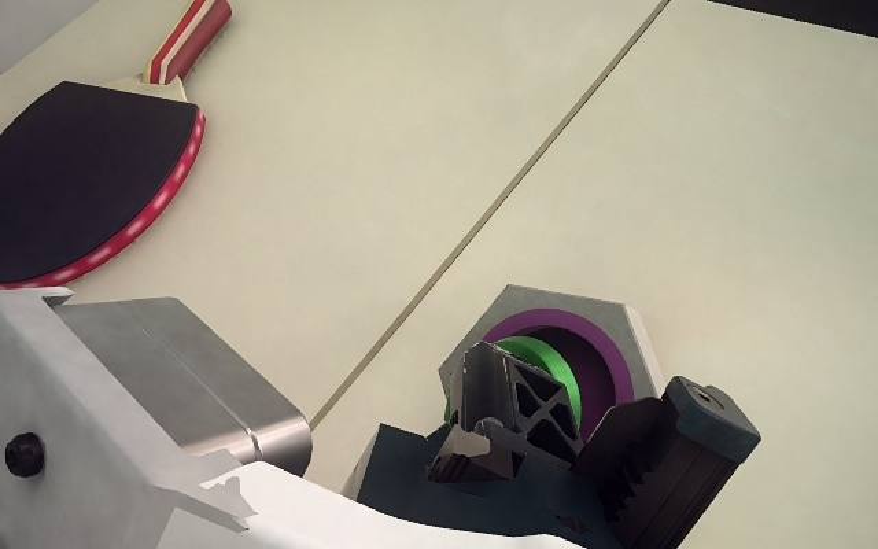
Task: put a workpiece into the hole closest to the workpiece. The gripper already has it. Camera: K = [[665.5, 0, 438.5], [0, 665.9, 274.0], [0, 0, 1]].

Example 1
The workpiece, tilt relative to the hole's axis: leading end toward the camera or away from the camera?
toward

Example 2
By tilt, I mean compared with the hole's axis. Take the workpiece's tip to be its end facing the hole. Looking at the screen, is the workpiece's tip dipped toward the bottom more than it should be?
Yes

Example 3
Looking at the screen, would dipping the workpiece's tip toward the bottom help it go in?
No

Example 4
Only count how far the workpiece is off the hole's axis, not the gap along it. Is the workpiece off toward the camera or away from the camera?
away from the camera

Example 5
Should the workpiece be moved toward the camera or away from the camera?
toward the camera
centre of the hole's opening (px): (544, 395)
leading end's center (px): (519, 406)
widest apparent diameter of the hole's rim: 144 px
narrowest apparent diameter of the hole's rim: 135 px
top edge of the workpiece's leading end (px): (510, 337)
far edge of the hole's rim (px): (479, 404)
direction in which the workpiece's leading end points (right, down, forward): [0.67, 0.12, 0.74]
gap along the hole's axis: 9.7 mm
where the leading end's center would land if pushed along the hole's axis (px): (529, 405)
